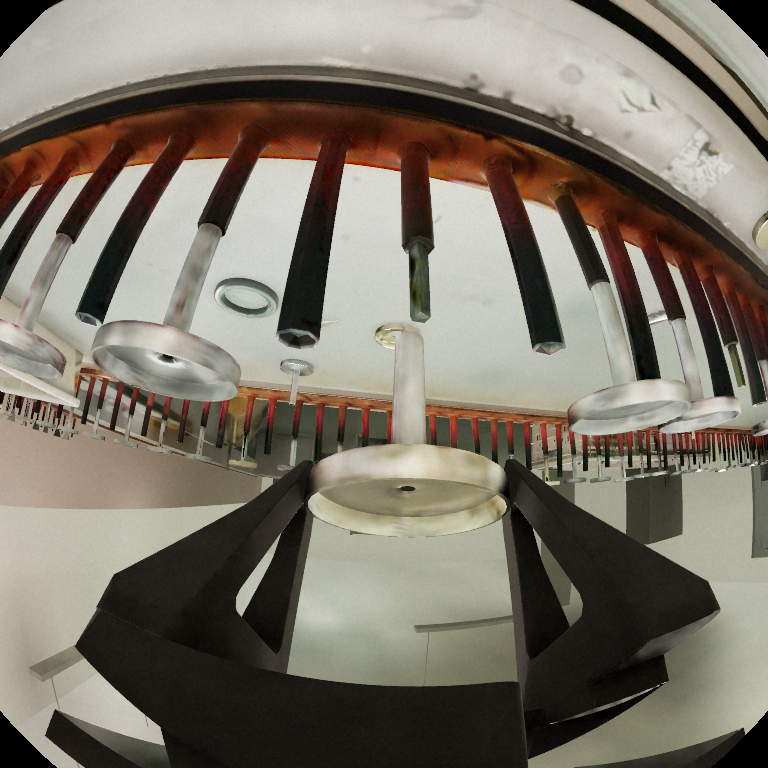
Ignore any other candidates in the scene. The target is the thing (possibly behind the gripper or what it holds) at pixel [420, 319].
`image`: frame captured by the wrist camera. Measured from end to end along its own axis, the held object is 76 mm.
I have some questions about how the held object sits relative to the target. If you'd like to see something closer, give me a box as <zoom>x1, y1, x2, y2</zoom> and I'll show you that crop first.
<zoom>360, 310, 470, 420</zoom>
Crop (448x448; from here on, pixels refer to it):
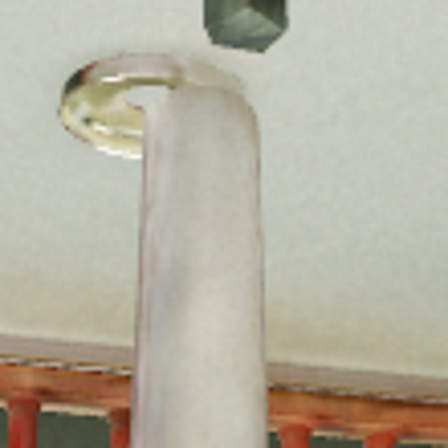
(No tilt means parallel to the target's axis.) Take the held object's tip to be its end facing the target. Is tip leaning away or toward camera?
away
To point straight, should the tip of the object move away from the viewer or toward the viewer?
toward
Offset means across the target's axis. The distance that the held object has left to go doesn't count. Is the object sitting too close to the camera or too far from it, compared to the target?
Too far
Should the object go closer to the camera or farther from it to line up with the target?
Closer
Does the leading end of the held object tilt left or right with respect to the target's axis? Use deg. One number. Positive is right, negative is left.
-1
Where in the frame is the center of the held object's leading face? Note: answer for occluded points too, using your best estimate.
[201, 126]
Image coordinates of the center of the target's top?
[245, 36]
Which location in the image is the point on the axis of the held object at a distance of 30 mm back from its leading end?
[199, 355]
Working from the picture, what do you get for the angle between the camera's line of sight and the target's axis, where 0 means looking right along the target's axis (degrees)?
60 deg
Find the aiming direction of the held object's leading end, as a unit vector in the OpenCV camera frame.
[0.05, -0.79, 0.61]
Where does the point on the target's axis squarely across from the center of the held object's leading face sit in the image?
[244, 99]
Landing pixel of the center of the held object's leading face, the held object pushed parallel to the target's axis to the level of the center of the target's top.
[202, 65]
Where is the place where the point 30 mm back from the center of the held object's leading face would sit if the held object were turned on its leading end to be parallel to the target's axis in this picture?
[192, 398]
